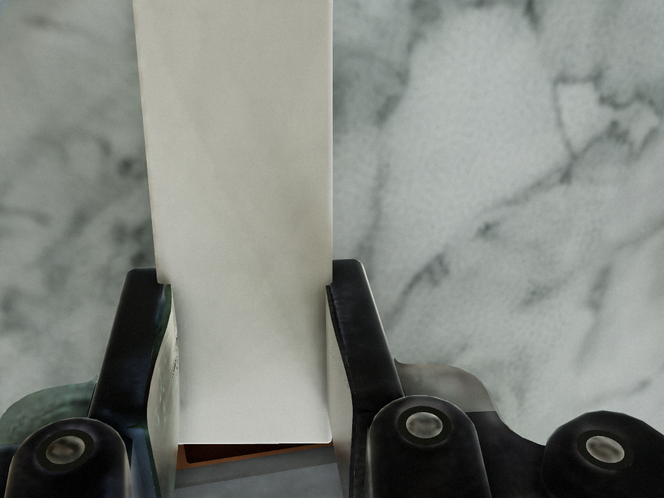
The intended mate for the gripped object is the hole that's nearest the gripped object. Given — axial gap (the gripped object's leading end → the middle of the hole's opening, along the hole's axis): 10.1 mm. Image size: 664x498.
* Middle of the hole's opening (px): (254, 431)
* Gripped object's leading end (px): (254, 422)
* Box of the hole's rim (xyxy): [179, 403, 332, 464]
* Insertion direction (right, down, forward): [-0.01, 0.94, 0.34]
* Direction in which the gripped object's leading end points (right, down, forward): [0.00, 0.93, 0.36]
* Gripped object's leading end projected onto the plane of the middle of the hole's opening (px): (256, 471)
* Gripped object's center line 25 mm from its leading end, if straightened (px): (251, 289)
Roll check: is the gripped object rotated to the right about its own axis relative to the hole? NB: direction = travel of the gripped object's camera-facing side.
No
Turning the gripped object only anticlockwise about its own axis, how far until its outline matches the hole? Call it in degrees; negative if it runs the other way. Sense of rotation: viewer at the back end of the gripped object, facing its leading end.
+15
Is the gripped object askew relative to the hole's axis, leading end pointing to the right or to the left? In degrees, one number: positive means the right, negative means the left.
+1
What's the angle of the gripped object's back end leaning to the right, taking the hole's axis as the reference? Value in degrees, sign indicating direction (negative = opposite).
-1
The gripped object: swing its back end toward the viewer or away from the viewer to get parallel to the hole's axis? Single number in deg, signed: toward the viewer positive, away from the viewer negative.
-1
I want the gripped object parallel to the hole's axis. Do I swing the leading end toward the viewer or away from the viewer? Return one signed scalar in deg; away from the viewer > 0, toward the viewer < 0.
-1
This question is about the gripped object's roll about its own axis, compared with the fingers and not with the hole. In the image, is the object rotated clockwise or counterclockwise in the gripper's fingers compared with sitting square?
clockwise
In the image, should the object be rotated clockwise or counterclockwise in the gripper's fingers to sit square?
counterclockwise
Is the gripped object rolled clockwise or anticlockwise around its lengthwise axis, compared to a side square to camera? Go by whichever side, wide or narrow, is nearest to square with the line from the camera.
Clockwise
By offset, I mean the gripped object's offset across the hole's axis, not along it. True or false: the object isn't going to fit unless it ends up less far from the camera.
False
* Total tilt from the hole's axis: 1 deg
